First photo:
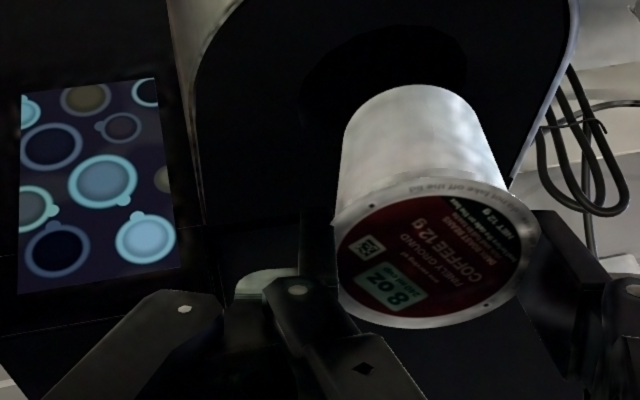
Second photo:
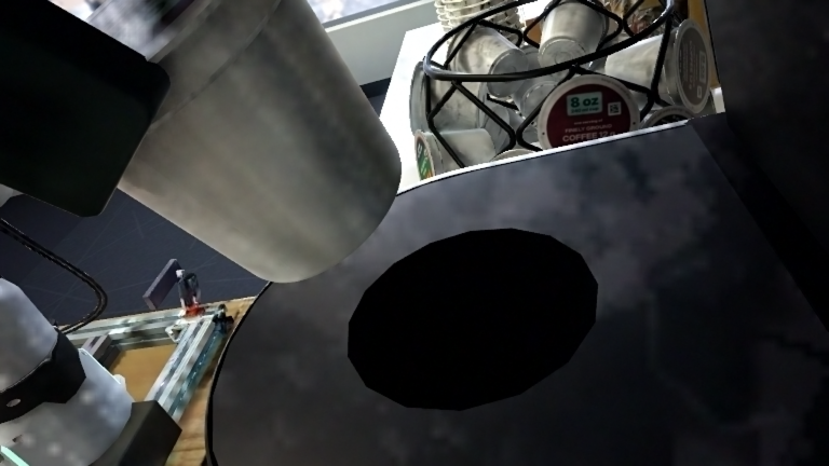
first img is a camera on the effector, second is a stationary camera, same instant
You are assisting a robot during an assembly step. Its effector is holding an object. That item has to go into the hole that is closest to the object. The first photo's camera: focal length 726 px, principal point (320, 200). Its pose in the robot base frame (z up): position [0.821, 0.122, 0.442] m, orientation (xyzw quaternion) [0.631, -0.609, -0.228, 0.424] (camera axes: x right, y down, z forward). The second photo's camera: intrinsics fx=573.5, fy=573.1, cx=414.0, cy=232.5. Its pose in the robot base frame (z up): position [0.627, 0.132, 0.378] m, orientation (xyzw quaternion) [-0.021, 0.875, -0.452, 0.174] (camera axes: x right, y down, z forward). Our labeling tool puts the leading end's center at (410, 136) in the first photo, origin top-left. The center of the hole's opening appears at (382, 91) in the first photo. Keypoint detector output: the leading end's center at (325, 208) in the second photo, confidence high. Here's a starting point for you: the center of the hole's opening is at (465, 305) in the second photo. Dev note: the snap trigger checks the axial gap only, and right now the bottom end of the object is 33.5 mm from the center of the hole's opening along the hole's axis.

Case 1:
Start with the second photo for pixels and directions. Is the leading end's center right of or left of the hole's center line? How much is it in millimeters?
19.5 mm left

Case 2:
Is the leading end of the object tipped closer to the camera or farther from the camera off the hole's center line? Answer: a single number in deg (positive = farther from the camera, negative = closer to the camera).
+9
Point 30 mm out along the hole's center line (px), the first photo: (410, 166)
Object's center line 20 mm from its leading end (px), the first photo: (417, 186)
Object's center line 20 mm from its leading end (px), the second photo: (255, 135)
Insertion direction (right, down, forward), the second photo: [0.29, 0.80, 0.53]
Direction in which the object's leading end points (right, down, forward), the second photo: [0.49, 0.58, 0.65]
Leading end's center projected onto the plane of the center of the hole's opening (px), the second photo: (381, 331)
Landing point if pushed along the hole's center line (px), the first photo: (376, 48)
